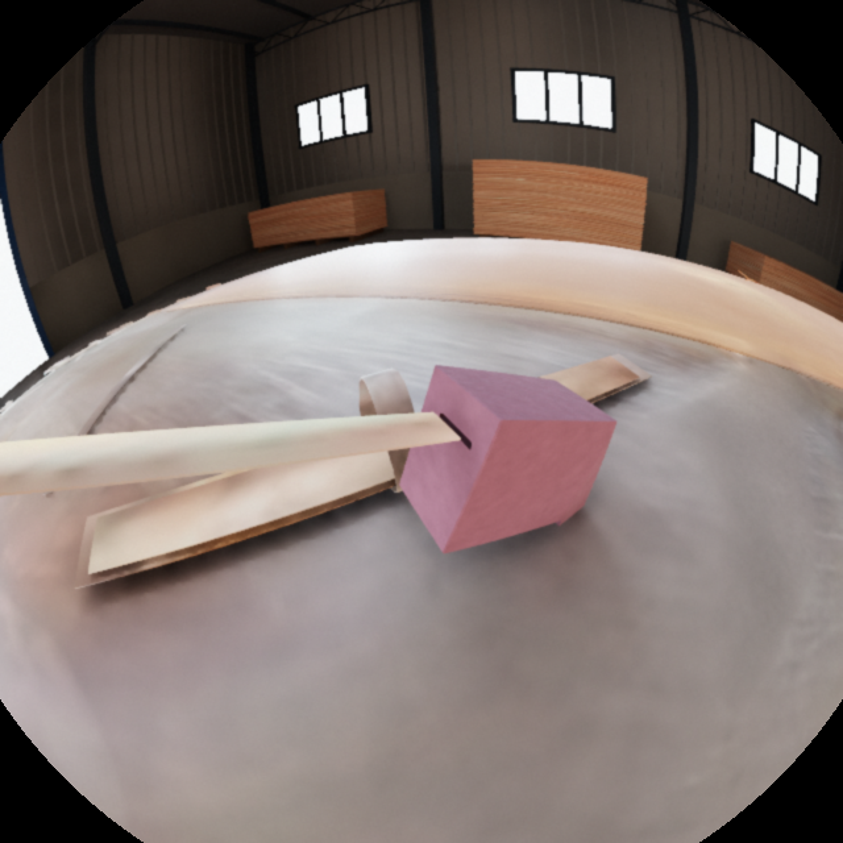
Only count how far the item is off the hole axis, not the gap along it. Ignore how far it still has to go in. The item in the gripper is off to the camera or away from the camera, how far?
To the camera, 1 mm.
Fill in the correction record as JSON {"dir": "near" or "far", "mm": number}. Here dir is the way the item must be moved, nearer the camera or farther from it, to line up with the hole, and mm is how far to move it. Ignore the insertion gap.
{"dir": "far", "mm": 1}
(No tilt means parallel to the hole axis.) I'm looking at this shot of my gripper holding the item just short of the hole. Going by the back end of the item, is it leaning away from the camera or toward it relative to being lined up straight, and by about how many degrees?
Away from the camera, 3°
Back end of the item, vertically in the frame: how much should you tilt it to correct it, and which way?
5°, up
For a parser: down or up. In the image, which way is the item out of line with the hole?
up
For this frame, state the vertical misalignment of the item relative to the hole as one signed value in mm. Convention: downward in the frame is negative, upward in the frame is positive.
+1 mm
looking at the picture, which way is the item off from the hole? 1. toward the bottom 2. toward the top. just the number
2
